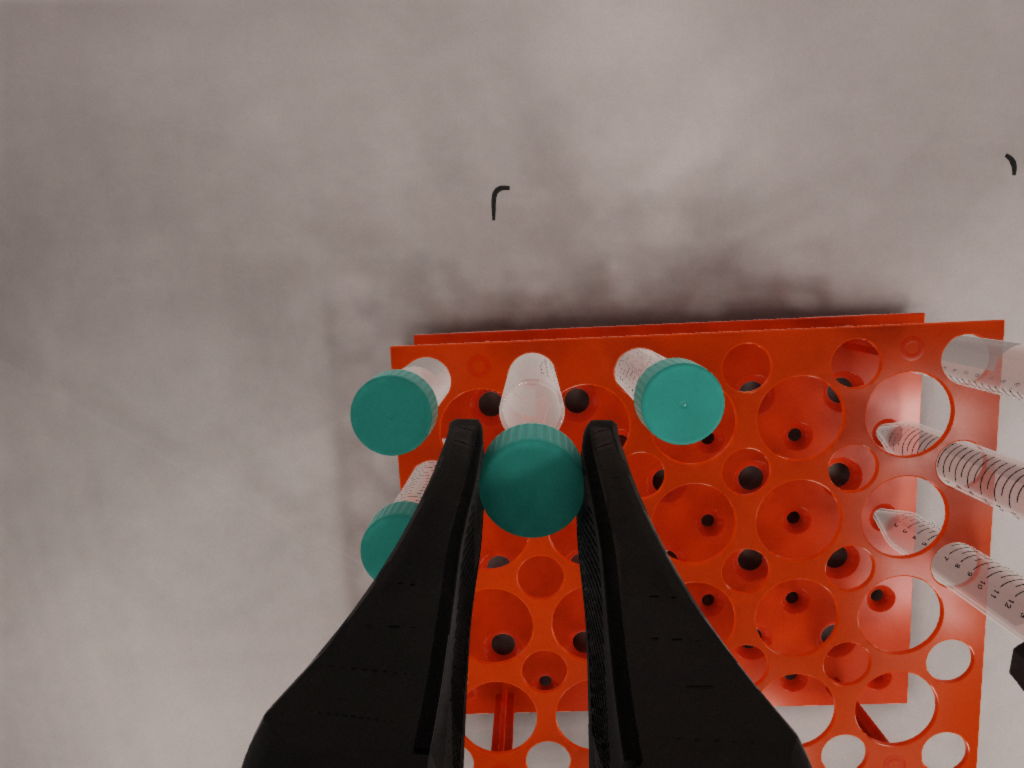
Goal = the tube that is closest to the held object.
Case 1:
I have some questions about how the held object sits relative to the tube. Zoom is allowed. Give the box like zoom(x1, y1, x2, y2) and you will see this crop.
zoom(420, 370, 630, 580)
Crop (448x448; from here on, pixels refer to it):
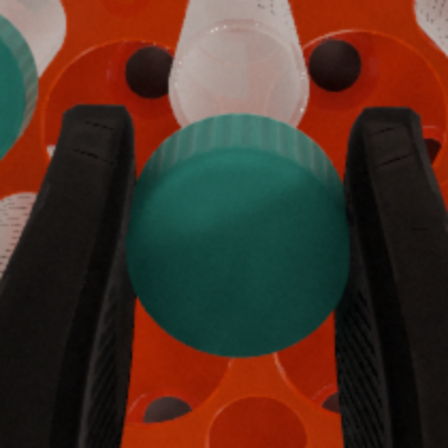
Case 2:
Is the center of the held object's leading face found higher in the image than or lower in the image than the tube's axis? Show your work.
Leading end at (239, 215), tube at (238, 88)
Gap along the axis ≈ 29.2 mm
Pushed straight on, it lands at (239, 147)
Its miss has a component of 59.1 px down in the image
Scale that way ≈ 8.23 px/mm
Offset = 59.1 / 8.23 = 7.2 mm
=> lower
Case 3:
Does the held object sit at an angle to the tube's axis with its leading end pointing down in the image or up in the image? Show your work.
Leading end at (239, 215)
10 mm back along its center line: (238, 254)
If it were straight, that would be at (239, 245)
The difference has a component of 9.6 px down in the image
At about 10.45 px/mm, that's 9.6 / 10.45 = 0.9 mm
Its rear end leans asin(0.9 / 10) = 5° that way, so its leading end points up in the image
=> up
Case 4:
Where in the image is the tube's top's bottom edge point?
(238, 157)
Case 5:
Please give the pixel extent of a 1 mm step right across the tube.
8.4
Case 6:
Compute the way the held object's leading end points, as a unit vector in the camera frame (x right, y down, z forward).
[0.04, -0.24, 0.97]
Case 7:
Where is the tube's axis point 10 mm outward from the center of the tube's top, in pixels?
(238, 105)
